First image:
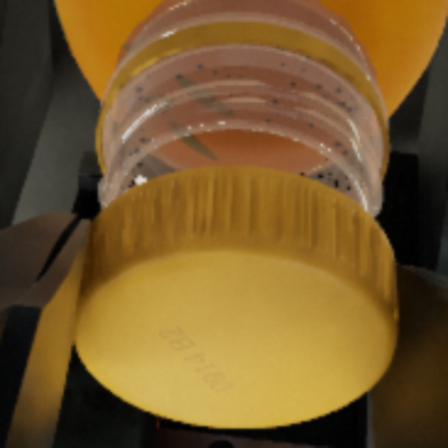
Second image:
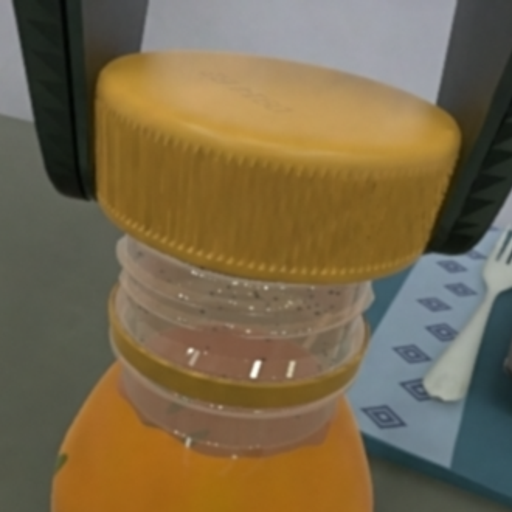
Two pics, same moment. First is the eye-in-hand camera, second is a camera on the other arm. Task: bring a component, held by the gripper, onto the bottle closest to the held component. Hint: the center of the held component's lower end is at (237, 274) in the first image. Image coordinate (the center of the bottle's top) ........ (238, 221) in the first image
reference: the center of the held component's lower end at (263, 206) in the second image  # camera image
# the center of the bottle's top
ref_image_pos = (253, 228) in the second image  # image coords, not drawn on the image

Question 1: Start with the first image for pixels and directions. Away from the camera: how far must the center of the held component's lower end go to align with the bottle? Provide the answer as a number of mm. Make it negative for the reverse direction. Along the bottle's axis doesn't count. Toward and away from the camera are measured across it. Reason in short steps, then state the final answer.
The first image: leading end at (237, 274), bottle at (238, 221)
The second image: leading end at (263, 206), bottle at (253, 228)
Let g be the gap along the axis, d the offset away from the first image's camera, and s the offset to the right in the first image
s ≈ 0.2 mm
In the first image it looks 6.9 mm out along the axis: 0.74 g + 0.67 d = 6.9
In the second image it looks 2.6 mm out along the axis: 0.94 g - 0.34 d + 0.04 s = 2.6
Solving: g = 4.6 mm, d = 5.2 mm
So: -5.2
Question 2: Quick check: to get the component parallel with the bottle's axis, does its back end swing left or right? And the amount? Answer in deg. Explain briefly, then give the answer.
Leading end at (237, 274)
10 mm back along its center line: (234, 338)
If it were straight, that would be at (234, 337)
The difference has a component of 0.7 px right
At about 8.14 px/mm, that's 0.7 / 8.14 = 0.1 mm
Its back end leans asin(0.1 / 10) = 1° that way, so its leading end points left
So: Left, 1°
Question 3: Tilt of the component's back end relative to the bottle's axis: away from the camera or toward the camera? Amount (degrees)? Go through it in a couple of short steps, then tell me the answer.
If it were straight, the component would be seen about 51° from end-on
It's seen about 51° from end-on
Its back end leans 51 - 51 = 0°
So: 0°
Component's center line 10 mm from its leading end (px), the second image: (279, 111)
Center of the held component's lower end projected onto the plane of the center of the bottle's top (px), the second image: (257, 244)
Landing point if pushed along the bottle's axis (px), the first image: (238, 248)
